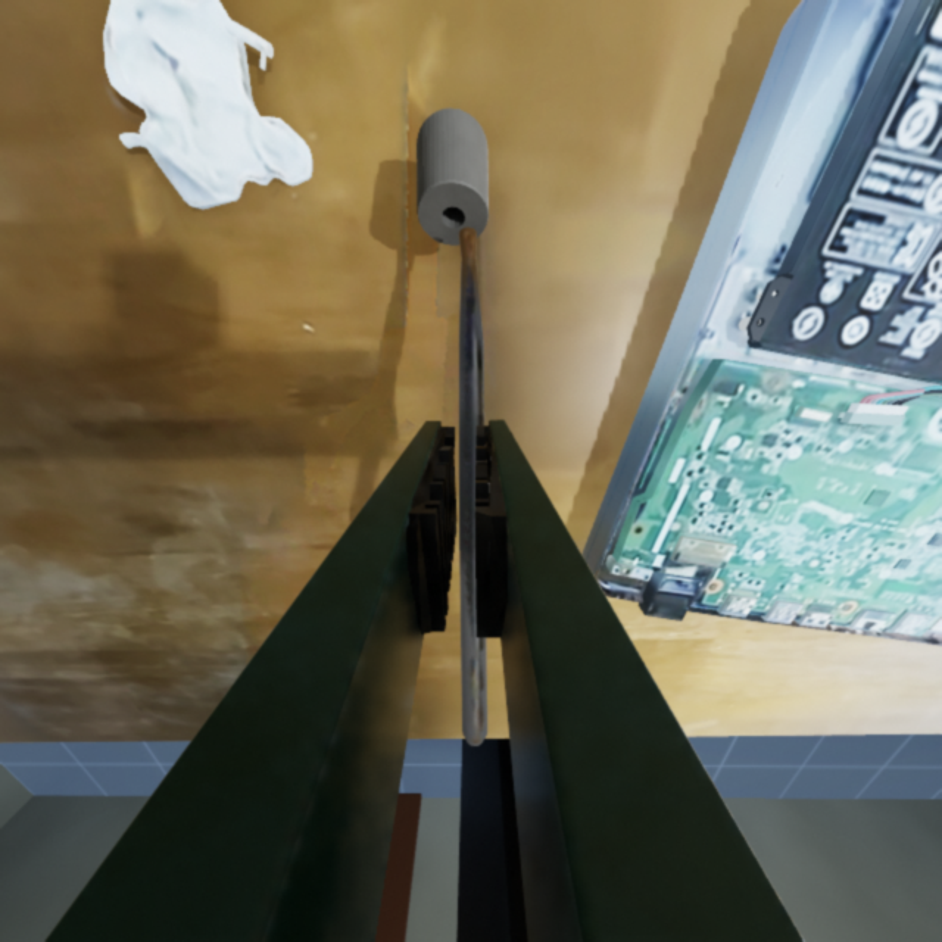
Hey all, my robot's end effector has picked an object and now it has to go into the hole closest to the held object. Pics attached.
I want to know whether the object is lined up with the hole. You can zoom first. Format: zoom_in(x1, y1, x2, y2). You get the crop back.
zoom_in(370, 180, 550, 360)
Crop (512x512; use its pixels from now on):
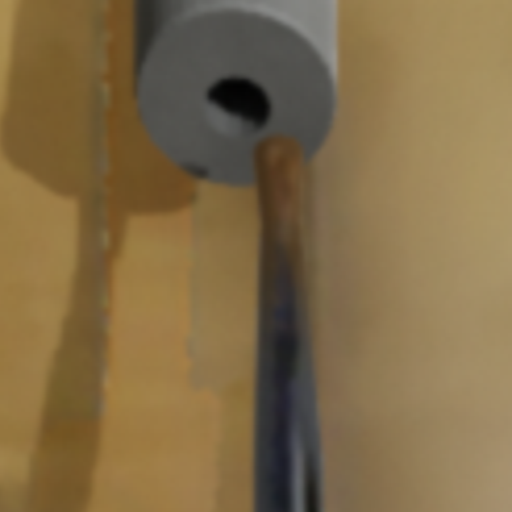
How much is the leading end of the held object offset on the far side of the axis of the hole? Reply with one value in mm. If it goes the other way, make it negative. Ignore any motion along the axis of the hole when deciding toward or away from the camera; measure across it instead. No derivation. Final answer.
-2.5
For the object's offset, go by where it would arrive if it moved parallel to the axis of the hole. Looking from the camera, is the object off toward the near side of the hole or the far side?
Near side
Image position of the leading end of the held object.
x=277, y=156
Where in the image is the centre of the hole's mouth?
x=236, y=108
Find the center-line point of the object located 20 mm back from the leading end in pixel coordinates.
x=280, y=354
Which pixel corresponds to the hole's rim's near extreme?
x=235, y=76
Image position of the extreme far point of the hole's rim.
x=237, y=137
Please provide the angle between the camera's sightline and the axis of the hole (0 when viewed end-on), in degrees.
48 degrees
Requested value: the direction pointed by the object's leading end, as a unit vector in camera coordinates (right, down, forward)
[-0.01, -1.00, 0.01]
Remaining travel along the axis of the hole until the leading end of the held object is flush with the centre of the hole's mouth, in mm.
7.1 mm
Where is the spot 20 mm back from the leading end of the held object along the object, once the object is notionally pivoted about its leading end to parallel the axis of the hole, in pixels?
x=280, y=351
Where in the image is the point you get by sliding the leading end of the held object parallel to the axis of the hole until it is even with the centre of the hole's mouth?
x=277, y=87
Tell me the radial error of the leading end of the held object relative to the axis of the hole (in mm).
4.8 mm
